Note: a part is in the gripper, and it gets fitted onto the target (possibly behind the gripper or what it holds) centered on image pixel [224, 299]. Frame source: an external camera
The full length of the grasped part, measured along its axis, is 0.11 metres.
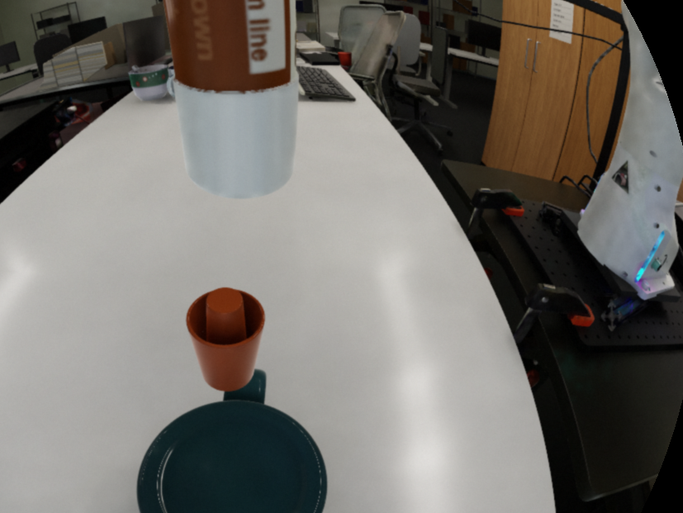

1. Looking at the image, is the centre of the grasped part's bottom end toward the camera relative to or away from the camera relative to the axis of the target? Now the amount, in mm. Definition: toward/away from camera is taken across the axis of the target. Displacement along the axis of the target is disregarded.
Toward, 3.2 mm

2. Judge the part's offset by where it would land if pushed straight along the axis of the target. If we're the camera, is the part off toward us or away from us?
toward us

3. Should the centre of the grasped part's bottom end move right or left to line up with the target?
Left

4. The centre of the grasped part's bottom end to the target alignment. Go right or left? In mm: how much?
Left, 4.2 mm

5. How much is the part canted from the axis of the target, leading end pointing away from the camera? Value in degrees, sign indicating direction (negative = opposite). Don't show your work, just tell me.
8

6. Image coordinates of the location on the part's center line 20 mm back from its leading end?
[234, 49]

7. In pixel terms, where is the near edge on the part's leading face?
[243, 201]

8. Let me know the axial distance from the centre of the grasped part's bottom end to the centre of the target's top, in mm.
33.3 mm

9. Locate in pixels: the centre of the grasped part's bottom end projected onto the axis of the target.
[214, 162]

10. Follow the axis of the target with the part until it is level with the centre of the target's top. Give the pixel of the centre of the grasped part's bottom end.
[243, 309]

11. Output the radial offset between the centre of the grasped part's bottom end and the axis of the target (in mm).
5.3 mm
